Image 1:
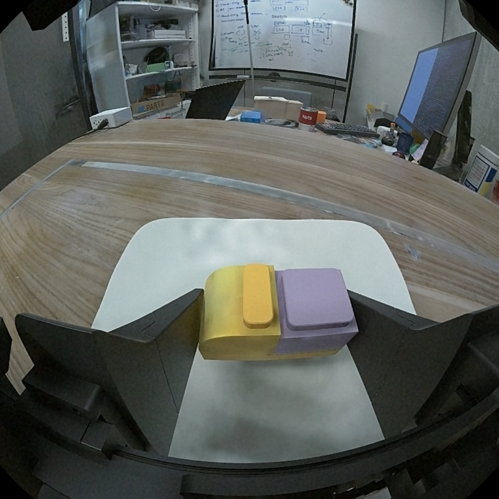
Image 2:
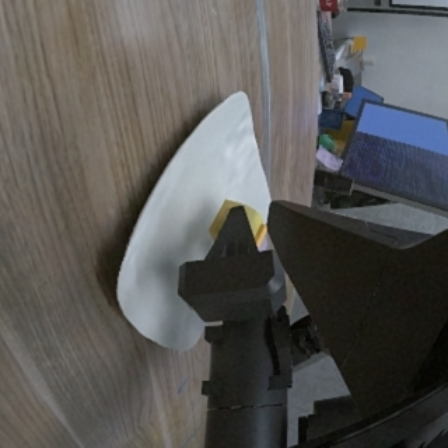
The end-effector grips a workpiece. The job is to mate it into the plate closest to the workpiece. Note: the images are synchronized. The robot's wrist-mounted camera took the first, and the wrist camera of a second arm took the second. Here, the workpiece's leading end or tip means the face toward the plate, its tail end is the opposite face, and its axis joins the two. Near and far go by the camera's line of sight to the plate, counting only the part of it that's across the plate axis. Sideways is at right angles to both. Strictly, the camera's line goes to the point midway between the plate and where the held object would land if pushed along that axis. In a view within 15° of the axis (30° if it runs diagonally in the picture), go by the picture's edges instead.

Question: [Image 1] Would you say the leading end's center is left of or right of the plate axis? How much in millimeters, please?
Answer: 1.8 mm right

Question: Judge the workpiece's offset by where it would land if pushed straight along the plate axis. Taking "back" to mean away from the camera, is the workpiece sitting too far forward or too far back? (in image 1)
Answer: too far back

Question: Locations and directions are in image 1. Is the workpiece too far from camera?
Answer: Yes

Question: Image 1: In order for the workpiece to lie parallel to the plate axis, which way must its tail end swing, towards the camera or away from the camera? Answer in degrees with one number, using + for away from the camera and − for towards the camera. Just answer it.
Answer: -1
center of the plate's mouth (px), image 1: (262, 350)
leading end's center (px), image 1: (269, 330)
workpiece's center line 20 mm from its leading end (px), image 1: (274, 311)
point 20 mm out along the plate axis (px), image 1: (264, 337)
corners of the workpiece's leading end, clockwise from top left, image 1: (209, 303), (324, 301), (335, 354), (204, 359)
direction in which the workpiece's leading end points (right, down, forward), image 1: [-0.02, 0.69, 0.72]
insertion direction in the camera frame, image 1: [-0.01, 0.68, 0.73]
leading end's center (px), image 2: (224, 232)
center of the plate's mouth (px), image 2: (209, 234)
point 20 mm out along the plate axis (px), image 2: (229, 240)
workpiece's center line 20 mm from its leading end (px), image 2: (244, 238)
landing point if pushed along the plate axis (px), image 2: (214, 229)
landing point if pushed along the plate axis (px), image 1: (268, 337)

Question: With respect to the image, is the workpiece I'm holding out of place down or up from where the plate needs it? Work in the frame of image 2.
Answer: up

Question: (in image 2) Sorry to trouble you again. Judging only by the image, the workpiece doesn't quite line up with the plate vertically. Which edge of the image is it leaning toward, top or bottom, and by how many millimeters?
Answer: Top, 5.7 mm
